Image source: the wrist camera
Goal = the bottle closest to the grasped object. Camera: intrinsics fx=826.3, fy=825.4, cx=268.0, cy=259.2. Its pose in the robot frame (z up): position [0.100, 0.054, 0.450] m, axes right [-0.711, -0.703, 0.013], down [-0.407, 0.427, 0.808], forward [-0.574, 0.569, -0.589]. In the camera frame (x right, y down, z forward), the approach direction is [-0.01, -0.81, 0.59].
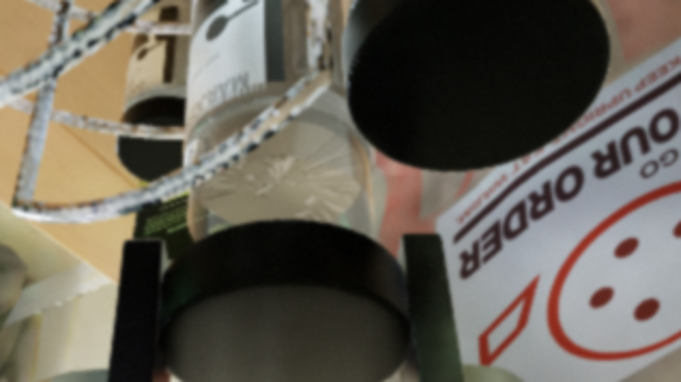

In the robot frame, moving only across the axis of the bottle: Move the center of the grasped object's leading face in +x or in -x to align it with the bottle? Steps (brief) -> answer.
Move right ≈ -0.1 mm, along [-0.69, -0.72, 0.00]
Move away from the camera ≈ 9.7 mm, along [-0.72, 0.69, 0.00]
x: -0.1 × -0.69 + 9.7 × -0.72 = -6.9 mm
Final answer: -x
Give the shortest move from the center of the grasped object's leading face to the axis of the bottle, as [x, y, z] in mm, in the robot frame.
[-7.0, 6.8, 0.0]
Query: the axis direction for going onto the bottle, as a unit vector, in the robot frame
[0.00, 0.00, -1.00]
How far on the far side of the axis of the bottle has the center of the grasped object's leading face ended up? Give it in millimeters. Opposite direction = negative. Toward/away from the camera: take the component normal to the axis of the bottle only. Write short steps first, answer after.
Leading end at (283, 295), bottle at (279, 181)
Gap along the axis ≈ 36.7 mm
Pushed straight on, it lands at (279, 150)
Its miss has a component of 30.6 px toward the camera
Scale that way ≈ 3.15 px/mm
Offset = 30.6 / 3.15 = 9.7 mm
Final answer: -9.7
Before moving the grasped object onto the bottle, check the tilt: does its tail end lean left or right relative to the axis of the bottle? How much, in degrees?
0°
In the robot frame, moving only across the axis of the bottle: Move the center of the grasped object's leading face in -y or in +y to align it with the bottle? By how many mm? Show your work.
Move right ≈ -0.1 mm, along [-0.69, -0.72, 0.00]
Move away from the camera ≈ 9.7 mm, along [-0.72, 0.69, 0.00]
y: -0.1 × -0.72 + 9.7 × 0.69 = 6.8 mm
Final answer: +y, 6.8 mm
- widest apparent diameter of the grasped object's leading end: 246 px
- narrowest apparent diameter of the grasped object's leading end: 138 px
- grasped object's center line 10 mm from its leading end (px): (284, 342)
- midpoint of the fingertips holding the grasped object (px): (281, 259)
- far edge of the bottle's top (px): (281, 233)
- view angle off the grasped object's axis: 56°
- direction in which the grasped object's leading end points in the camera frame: [-0.01, -0.80, 0.60]
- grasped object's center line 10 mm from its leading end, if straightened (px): (284, 342)
